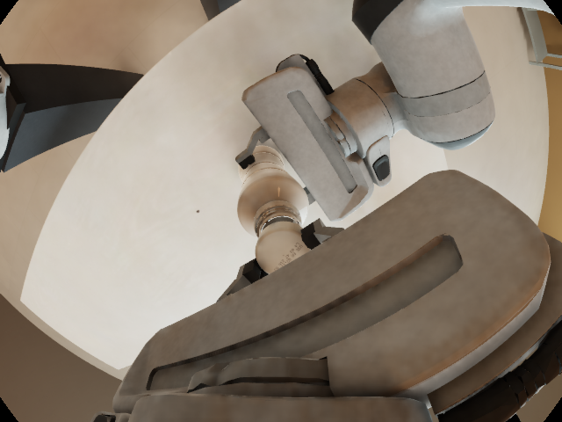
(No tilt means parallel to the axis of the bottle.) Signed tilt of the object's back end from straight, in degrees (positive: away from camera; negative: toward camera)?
-14°

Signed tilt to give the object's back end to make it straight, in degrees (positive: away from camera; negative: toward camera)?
+14°

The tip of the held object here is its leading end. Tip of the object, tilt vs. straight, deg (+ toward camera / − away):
-14°

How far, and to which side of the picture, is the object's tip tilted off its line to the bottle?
10° to the right

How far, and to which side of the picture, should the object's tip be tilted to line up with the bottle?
10° to the left
